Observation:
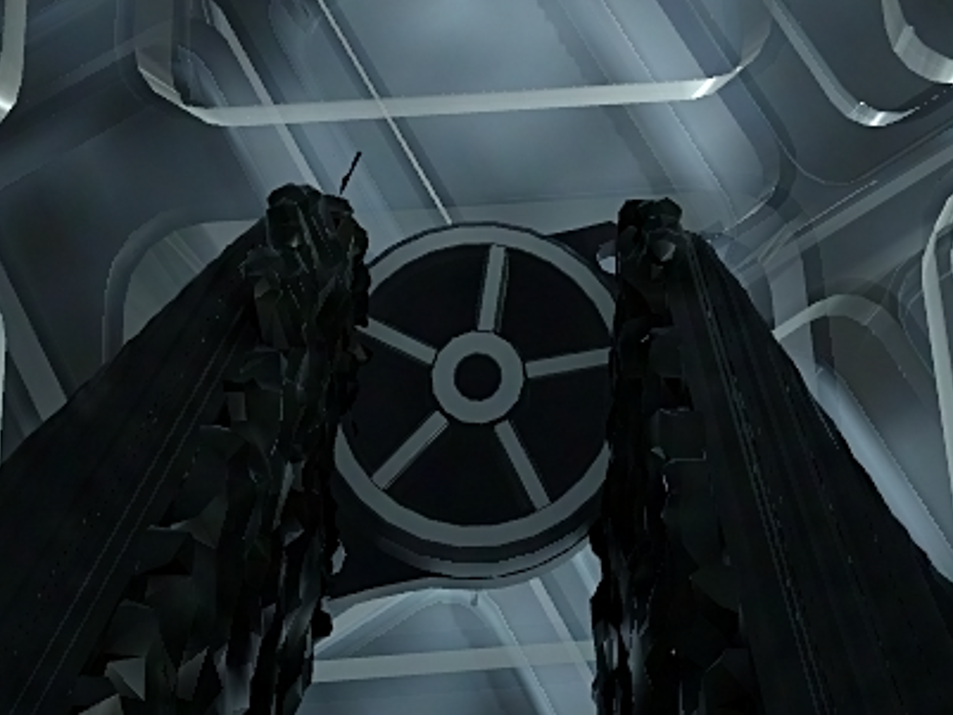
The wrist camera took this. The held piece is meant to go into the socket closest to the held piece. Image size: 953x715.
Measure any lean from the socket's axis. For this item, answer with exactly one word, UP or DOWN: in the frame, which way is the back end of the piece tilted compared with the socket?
UP
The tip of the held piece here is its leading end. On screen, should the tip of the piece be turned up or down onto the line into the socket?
up
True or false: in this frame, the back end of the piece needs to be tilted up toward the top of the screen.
False
